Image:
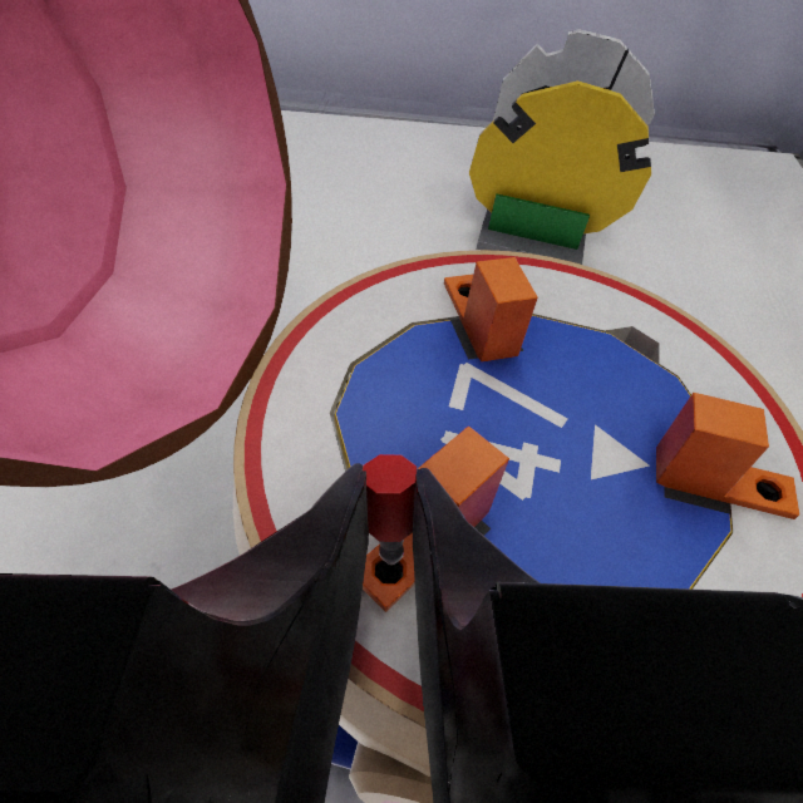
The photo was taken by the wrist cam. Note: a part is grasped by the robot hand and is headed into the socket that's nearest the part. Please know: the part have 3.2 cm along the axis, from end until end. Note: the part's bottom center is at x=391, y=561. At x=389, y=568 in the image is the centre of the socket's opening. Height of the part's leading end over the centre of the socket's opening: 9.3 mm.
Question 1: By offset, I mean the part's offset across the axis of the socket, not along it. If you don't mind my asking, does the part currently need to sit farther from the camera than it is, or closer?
farther
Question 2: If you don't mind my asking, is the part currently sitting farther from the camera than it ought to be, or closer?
closer
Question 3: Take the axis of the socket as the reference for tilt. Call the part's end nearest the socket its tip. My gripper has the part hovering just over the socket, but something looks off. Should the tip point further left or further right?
Further left.
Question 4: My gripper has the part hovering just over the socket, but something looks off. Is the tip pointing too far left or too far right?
Too far right.
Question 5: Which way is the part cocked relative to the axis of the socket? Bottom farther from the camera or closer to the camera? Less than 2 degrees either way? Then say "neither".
closer
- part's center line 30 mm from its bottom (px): x=389, y=477
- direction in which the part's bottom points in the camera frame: [0.01, 0.77, 0.64]
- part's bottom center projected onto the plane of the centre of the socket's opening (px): x=389, y=577
